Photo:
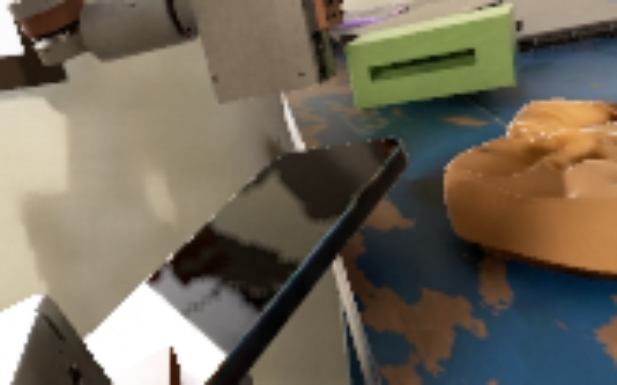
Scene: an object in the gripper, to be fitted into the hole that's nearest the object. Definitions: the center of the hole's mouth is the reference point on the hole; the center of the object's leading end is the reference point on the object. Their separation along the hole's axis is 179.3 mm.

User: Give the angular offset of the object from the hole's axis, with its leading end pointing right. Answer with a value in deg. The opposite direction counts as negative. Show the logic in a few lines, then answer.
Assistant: Leading end at (343, 153)
50 mm back along its center line: (287, 214)
If it were straight, that would be at (305, 196)
The difference has a component of 19.9 px left
At about 2.32 px/mm, that's 19.9 / 2.32 = 8.6 mm
Its back end leans asin(8.6 / 50) = 10° that way, so its leading end points right
=> 10
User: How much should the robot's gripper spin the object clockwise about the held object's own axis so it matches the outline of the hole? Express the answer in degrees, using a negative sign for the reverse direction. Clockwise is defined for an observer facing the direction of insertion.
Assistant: 6
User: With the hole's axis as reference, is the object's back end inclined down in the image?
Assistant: Yes
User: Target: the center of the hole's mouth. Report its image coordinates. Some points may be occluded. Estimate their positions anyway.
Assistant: (420, 66)
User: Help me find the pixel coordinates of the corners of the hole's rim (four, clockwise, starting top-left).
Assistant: (367, 67), (474, 47), (476, 64), (370, 82)
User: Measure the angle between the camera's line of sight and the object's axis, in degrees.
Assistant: 43°
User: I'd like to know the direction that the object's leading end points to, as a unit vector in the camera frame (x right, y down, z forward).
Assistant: [0.54, -0.59, 0.61]
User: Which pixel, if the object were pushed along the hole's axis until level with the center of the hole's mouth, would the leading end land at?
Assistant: (420, 66)
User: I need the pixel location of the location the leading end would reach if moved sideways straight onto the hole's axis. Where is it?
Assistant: (342, 153)
